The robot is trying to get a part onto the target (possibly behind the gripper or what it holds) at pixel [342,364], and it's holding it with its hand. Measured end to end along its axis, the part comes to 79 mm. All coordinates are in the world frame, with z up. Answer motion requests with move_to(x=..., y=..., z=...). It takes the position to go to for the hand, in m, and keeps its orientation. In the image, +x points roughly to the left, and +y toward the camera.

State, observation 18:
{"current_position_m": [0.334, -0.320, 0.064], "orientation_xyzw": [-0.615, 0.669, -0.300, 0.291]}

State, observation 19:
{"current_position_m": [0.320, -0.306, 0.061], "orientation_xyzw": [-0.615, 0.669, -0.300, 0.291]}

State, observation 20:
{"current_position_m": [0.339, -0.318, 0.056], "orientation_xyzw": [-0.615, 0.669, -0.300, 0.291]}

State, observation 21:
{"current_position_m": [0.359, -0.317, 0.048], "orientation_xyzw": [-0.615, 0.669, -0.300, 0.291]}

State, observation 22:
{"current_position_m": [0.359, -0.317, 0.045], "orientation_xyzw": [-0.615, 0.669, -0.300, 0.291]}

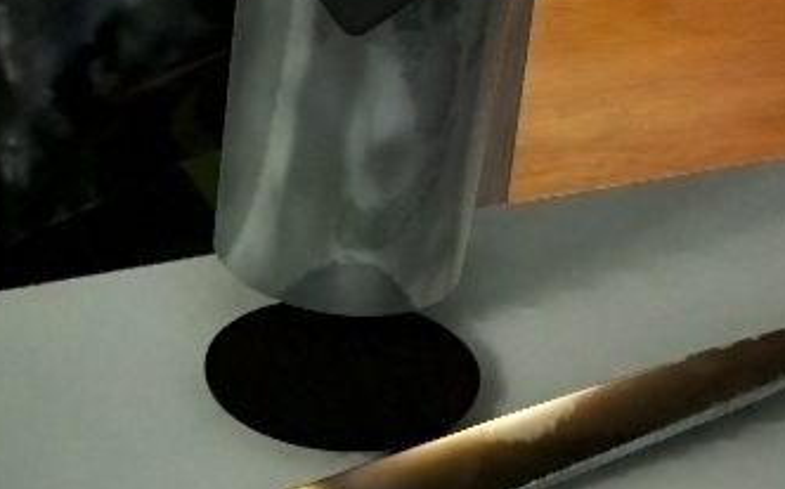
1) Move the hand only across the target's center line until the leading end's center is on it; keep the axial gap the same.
move_to(x=0.357, y=-0.295, z=0.045)

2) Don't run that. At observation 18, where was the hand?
[0.334, -0.320, 0.064]

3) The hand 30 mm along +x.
move_to(x=0.389, y=-0.317, z=0.045)
